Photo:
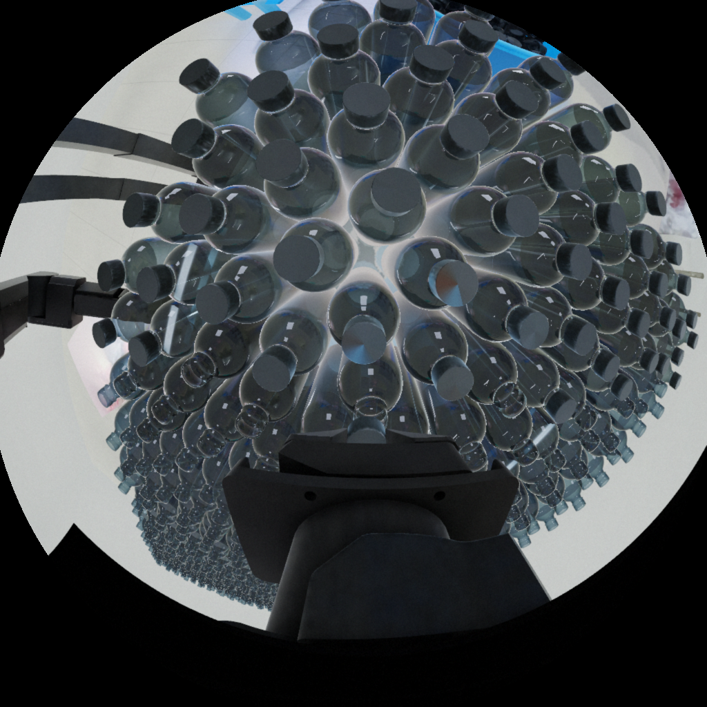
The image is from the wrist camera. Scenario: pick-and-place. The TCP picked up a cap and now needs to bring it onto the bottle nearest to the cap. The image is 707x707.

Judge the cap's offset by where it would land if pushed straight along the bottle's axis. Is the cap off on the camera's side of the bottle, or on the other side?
the other side

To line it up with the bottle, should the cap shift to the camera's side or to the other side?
the camera's side

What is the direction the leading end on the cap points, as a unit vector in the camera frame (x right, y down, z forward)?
[0.03, -0.29, 0.96]

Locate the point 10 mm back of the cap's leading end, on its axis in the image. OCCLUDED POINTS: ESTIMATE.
[366, 440]

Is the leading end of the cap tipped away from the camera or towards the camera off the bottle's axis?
Away

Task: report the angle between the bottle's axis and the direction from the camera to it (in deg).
39.7

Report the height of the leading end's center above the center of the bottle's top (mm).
4.9

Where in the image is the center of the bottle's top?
[371, 423]

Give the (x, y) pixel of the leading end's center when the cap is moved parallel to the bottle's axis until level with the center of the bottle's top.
[366, 427]
